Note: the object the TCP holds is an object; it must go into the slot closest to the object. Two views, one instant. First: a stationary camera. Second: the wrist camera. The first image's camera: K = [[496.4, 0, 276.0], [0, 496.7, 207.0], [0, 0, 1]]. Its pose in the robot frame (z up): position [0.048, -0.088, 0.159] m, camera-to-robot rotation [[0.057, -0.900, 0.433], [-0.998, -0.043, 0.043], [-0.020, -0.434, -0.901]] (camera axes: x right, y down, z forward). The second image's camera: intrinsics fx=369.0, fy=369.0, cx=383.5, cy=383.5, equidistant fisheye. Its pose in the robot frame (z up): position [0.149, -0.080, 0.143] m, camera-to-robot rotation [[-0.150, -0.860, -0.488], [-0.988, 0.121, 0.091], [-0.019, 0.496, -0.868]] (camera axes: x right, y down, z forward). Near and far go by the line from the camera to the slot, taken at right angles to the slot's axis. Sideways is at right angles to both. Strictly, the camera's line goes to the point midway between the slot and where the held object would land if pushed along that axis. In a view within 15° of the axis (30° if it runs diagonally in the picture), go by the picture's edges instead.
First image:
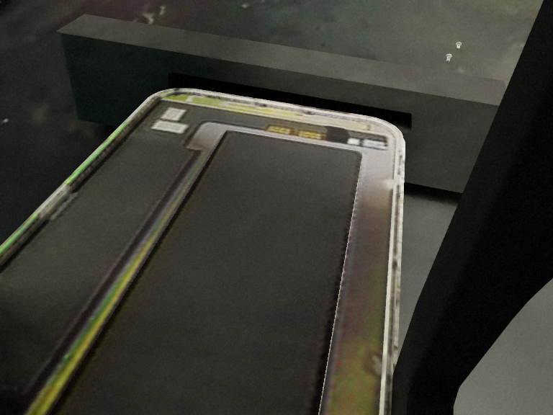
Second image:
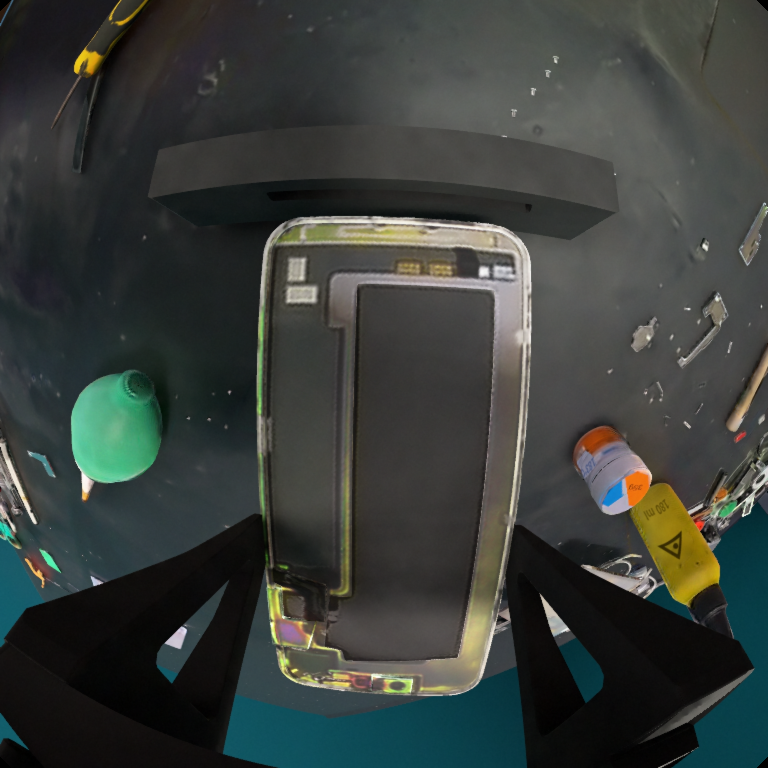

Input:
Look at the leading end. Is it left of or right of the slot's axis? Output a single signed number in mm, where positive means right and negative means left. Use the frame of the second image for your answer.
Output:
0
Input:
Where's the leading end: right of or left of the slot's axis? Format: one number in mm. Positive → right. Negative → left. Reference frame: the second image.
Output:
0
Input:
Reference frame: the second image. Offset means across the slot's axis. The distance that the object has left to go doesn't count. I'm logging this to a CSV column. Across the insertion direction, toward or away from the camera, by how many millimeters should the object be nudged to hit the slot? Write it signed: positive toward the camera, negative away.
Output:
-3
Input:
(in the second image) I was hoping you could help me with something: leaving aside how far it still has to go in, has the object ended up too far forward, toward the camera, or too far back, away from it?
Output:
forward
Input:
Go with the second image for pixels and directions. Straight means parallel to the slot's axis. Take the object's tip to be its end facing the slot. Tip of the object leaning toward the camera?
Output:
No
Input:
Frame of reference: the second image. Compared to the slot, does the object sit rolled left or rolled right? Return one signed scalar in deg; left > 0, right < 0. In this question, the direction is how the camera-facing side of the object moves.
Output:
1.0
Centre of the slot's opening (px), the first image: (286, 102)
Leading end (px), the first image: (281, 105)
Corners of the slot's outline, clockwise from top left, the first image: (168, 71), (415, 114), (409, 134), (169, 91)
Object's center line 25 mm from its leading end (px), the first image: (260, 145)
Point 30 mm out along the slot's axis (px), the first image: (262, 150)
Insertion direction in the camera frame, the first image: [0.23, -0.61, 0.76]
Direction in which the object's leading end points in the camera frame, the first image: [0.24, -0.59, 0.77]
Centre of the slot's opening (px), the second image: (400, 195)
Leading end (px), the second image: (400, 215)
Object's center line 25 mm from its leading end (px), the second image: (396, 301)
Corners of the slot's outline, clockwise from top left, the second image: (265, 192), (536, 205), (528, 213), (272, 201)
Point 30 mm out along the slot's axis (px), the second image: (396, 292)
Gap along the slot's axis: 8 mm
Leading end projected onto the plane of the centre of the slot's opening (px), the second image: (401, 191)
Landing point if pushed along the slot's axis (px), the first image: (287, 93)
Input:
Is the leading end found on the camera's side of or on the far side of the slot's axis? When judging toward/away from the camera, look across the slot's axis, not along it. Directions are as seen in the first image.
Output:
Camera's side
